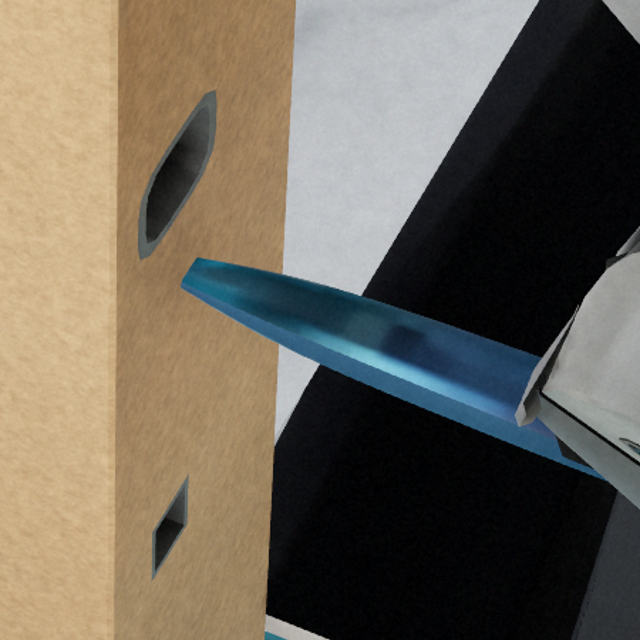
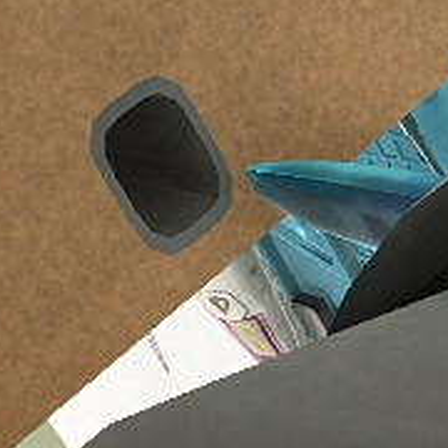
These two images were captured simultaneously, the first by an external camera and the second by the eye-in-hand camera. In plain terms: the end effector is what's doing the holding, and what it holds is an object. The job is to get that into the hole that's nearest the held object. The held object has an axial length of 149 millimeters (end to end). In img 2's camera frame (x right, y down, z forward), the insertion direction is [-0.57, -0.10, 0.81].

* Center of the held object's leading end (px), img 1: (189, 272)
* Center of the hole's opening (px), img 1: (177, 174)
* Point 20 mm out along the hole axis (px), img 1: (386, 251)
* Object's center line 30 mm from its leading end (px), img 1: (504, 392)
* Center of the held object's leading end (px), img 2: (257, 181)
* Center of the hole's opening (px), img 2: (163, 166)
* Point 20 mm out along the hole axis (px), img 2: (285, 192)
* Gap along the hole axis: 4 mm
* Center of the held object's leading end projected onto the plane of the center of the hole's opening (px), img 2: (235, 177)
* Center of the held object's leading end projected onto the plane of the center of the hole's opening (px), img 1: (150, 258)
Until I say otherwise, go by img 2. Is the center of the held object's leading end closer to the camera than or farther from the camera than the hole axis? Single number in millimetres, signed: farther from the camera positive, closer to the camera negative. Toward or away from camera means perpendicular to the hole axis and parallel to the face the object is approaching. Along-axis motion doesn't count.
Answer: 8
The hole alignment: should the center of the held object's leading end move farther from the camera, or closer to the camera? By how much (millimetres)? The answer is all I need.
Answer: Closer, 8 mm
